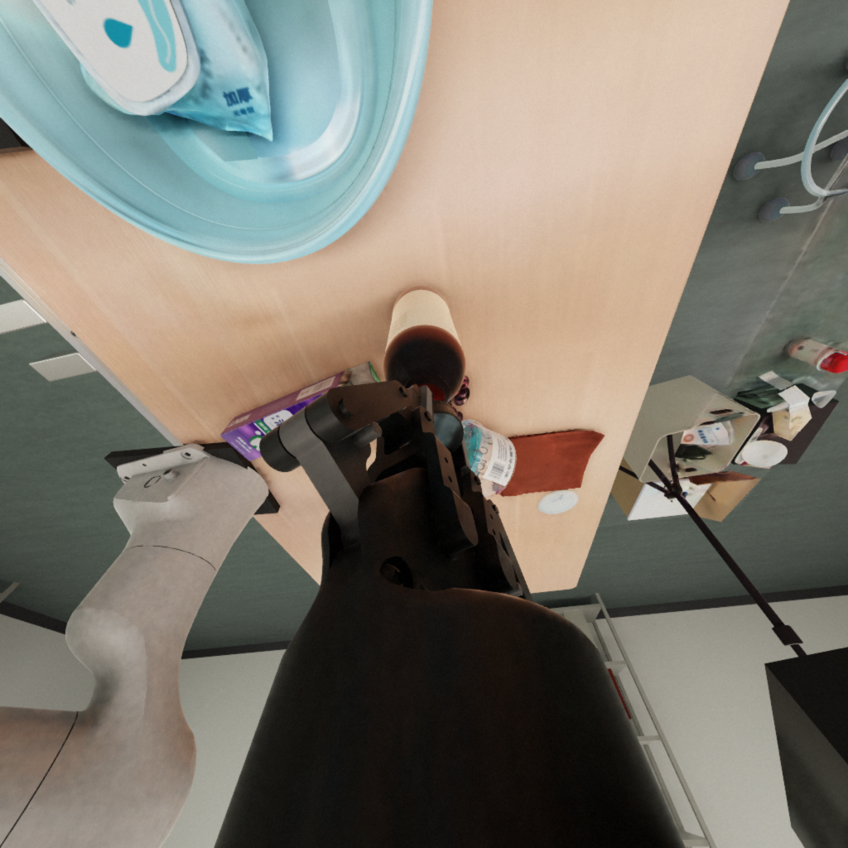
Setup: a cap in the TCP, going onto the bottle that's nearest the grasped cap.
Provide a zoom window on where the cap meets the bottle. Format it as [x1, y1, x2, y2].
[350, 360, 490, 500]
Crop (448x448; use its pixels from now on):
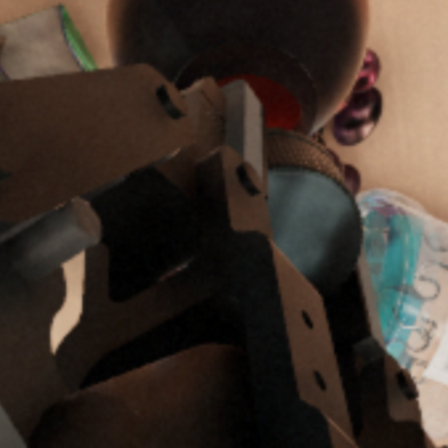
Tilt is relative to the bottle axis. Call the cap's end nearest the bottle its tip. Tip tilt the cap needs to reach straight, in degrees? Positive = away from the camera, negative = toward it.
-13°
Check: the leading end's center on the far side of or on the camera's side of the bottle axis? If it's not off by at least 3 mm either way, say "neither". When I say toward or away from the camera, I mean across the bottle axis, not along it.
neither
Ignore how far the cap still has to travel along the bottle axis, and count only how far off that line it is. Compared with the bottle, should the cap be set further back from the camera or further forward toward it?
Further forward
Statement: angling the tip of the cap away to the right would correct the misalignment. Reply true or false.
true
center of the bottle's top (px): (243, 109)
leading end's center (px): (265, 203)
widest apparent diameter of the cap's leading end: 162 px
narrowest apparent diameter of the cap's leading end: 144 px
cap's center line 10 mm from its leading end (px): (273, 226)
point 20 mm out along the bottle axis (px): (246, 163)
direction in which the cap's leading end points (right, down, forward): [-0.13, -0.42, 0.90]
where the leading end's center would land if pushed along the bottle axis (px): (257, 115)
